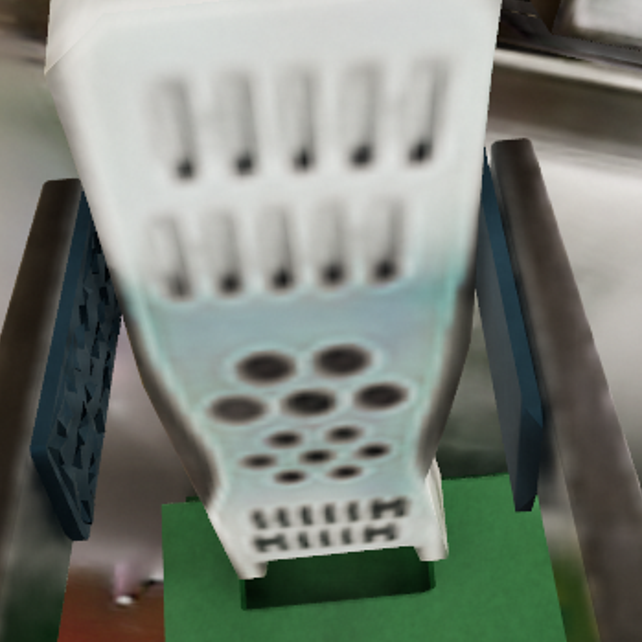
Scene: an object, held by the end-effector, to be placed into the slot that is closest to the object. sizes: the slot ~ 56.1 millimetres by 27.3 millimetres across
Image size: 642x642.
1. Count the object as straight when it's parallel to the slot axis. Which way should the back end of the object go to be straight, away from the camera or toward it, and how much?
Toward the camera, 5 degrees.
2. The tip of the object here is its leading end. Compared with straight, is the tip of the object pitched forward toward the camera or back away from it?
The tip is pitched forward toward the camera.
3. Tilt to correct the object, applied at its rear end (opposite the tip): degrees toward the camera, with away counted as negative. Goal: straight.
5°
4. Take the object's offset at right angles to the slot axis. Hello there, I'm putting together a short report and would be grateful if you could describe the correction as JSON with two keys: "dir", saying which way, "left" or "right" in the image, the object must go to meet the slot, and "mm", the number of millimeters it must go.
{"dir": "left", "mm": 2}
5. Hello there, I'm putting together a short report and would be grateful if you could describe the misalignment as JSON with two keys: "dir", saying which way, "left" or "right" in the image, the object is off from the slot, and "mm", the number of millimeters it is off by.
{"dir": "right", "mm": 2}
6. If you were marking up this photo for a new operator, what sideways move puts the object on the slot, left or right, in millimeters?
Left, 2 mm
